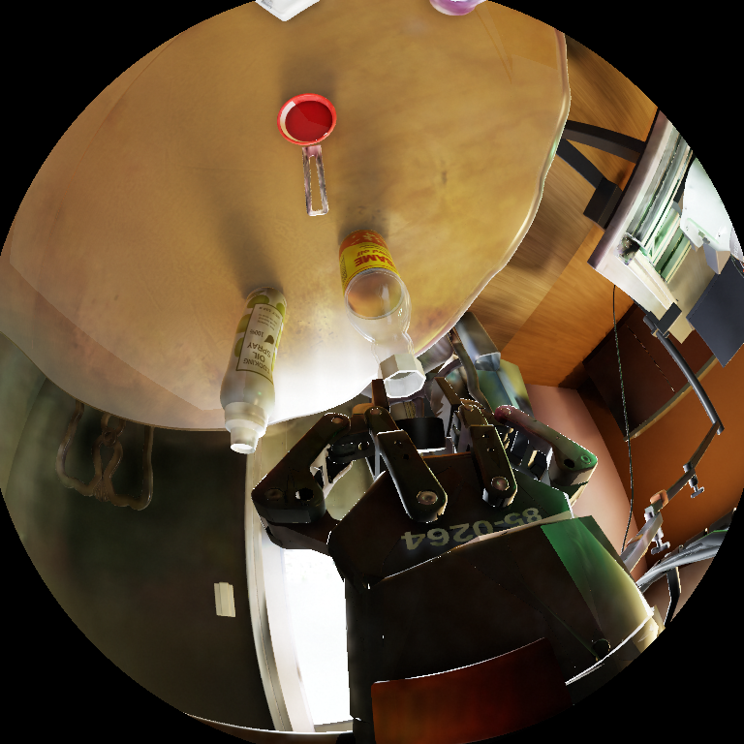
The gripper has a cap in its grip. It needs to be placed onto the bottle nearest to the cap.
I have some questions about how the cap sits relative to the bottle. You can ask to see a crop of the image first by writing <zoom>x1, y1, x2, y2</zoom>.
<zoom>340, 340, 470, 470</zoom>
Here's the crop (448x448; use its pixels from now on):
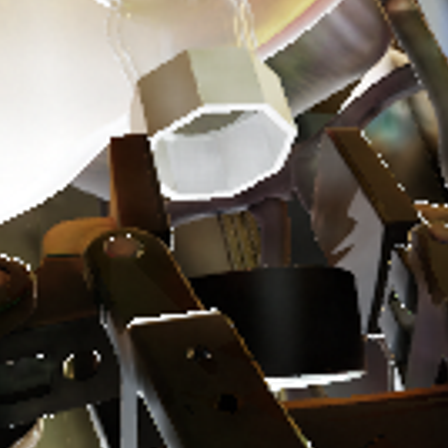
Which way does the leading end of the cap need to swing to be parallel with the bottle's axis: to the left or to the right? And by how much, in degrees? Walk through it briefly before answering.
Leading end at (251, 285)
10 mm back along its center line: (257, 344)
If it were straight, that would be at (265, 338)
The difference has a component of 9.7 px to the left
At about 6.1 px/mm, that's 9.7 / 6.1 = 1.6 mm
Its rear end leans asin(1.6 / 10) = 9° that way, so its leading end points to the right
Answer: Left, 9 degrees
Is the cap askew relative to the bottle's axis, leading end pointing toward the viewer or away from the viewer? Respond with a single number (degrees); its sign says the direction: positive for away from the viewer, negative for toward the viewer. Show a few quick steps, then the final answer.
If it were straight, the cap would be seen about 64° from end-on
It's seen about 81° from end-on
Its rear end leans 81 - 64 = 17° away from the viewer, so its leading end points toward the viewer
Answer: -17
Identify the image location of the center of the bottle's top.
(218, 154)
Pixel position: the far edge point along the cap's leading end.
(260, 299)
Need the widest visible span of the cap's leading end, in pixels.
208 px
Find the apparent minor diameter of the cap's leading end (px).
34 px
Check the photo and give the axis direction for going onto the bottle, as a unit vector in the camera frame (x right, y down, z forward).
[-0.15, -0.76, 0.63]
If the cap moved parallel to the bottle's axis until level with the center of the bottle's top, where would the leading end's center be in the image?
(215, 152)
